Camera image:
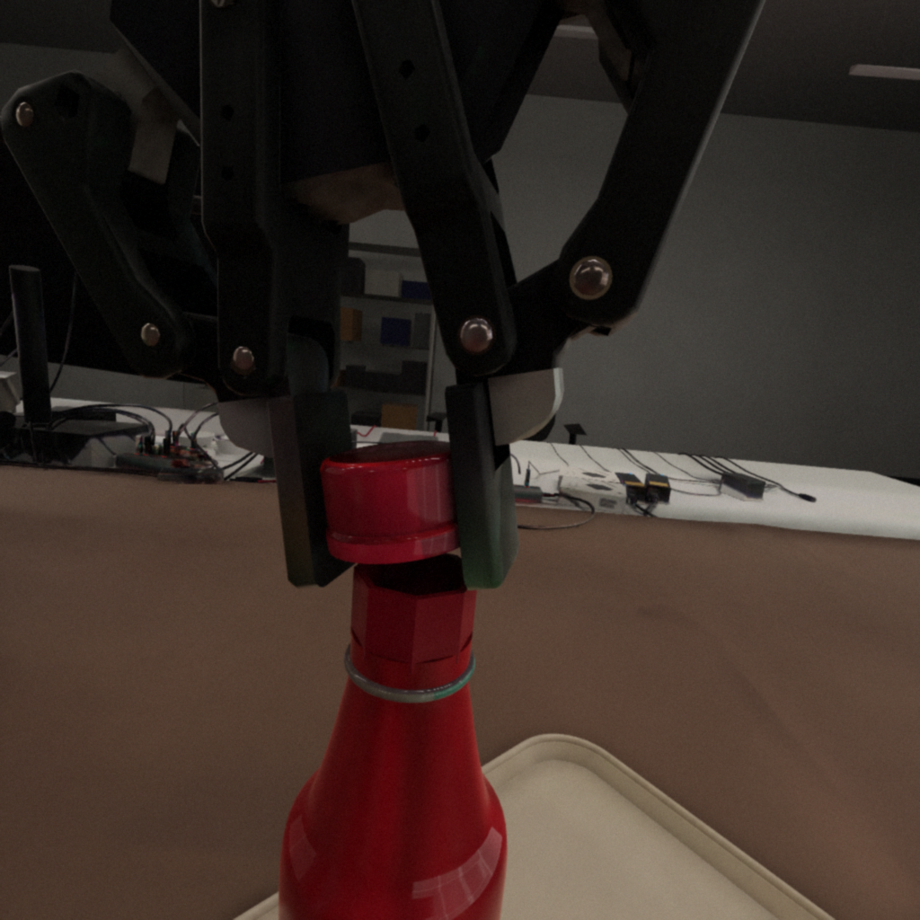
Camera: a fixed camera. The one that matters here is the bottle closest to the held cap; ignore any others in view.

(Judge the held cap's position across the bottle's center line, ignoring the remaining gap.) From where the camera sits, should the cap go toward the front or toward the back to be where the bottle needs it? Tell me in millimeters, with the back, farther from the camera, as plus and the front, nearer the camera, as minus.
-4 mm
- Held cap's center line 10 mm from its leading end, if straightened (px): [406, 488]
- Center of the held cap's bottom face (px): [403, 536]
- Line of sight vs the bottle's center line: 66 degrees
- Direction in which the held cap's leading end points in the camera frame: [0.09, 0.98, 0.17]
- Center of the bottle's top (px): [416, 570]
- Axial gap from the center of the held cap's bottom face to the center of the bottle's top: 5 mm

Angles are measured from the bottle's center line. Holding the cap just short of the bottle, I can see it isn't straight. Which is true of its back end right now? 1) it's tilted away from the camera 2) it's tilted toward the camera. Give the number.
1

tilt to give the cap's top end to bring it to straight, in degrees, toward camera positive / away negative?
+3°
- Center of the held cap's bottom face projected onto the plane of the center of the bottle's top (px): [401, 561]
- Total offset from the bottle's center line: 5 mm
